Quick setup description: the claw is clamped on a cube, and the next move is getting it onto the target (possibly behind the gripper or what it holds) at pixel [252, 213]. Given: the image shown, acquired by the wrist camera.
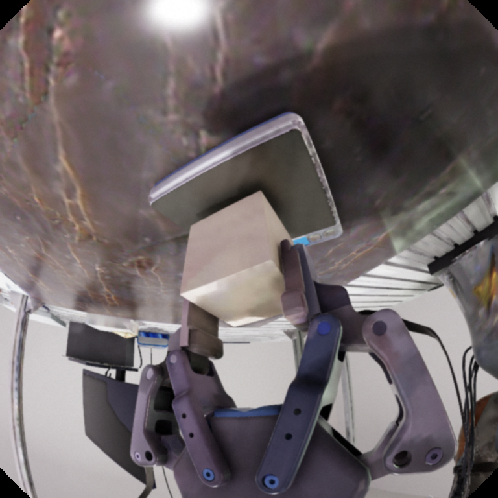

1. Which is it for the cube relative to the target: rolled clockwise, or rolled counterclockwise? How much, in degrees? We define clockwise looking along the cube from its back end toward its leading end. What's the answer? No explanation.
0 deg
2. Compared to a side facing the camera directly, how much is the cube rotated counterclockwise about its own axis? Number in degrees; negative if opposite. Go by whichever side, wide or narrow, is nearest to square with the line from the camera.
28
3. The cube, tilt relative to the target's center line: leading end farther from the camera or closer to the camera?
Farther
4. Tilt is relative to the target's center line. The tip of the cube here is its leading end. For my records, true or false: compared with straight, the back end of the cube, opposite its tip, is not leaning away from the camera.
True
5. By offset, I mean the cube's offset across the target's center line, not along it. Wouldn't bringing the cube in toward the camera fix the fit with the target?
Yes
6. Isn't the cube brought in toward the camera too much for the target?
No
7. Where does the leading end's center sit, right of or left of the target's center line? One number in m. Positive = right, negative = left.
-0.0063
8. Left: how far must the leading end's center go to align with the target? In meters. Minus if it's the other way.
-0.0063
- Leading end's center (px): (244, 233)
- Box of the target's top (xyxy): [147, 126, 338, 260]
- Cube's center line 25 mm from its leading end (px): (246, 264)
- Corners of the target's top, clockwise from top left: (147, 204), (300, 126), (338, 225), (228, 260)
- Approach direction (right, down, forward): [-0.06, -0.87, 0.49]
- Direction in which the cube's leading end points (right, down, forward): [-0.05, -0.75, 0.66]
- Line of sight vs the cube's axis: 45 deg
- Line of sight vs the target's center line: 52 deg
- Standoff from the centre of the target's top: 0.0115 m
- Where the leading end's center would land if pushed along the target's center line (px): (243, 219)
